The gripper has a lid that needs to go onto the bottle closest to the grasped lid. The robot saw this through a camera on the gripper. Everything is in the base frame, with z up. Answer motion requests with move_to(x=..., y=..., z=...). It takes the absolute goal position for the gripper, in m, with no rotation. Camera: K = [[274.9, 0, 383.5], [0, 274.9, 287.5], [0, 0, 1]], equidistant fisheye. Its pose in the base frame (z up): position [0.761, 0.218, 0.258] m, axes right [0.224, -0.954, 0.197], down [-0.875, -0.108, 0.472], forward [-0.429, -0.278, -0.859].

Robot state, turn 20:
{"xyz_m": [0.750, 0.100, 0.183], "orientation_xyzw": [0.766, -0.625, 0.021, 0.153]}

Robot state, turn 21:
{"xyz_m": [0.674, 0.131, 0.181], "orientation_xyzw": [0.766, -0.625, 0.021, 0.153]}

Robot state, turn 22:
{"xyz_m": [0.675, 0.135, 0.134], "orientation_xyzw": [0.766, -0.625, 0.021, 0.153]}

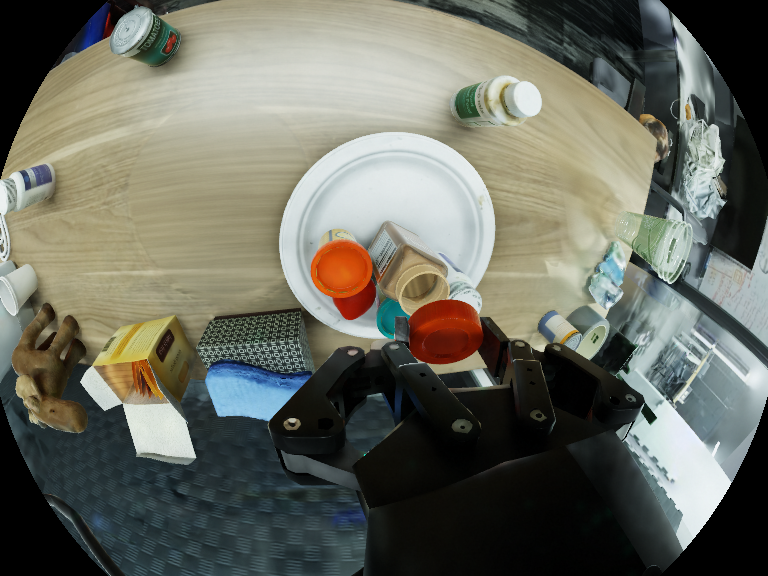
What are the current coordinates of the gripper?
[0.675, 0.135, 0.134]

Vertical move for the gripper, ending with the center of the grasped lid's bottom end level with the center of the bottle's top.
move_to(x=0.675, y=0.135, z=0.101)

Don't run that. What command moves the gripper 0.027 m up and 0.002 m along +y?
move_to(x=0.675, y=0.137, z=0.161)
